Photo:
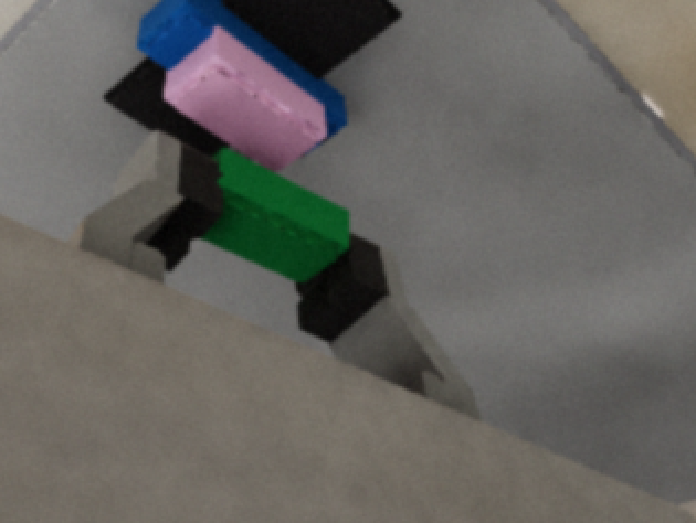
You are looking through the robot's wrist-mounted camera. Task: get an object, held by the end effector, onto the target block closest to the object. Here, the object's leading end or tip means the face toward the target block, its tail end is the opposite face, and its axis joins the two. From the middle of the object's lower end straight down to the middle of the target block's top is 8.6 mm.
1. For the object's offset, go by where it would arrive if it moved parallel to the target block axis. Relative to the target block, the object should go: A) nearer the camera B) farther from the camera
A
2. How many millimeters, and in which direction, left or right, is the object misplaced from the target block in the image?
4 mm, right
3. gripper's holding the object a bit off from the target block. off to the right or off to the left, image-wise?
to the right
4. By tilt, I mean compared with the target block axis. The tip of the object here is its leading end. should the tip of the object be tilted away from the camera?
yes
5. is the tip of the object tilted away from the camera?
no
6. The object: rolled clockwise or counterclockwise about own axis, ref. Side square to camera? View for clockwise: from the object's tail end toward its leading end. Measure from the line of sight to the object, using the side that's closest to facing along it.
clockwise
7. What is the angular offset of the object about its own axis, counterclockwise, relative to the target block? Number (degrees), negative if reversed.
10
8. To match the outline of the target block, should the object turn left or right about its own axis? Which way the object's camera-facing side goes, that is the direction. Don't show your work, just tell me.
right
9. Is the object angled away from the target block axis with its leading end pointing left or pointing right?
right
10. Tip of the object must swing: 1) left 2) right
1
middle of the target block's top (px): (247, 124)
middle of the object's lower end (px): (267, 199)
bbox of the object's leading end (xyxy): [182, 146, 350, 245]
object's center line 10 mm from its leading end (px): (263, 237)
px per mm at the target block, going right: 4.9
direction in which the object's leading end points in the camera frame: [0.05, -0.73, 0.69]
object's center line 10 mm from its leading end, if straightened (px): (267, 236)
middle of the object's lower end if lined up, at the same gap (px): (247, 154)
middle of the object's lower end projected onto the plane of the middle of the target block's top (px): (266, 169)
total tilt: 6°
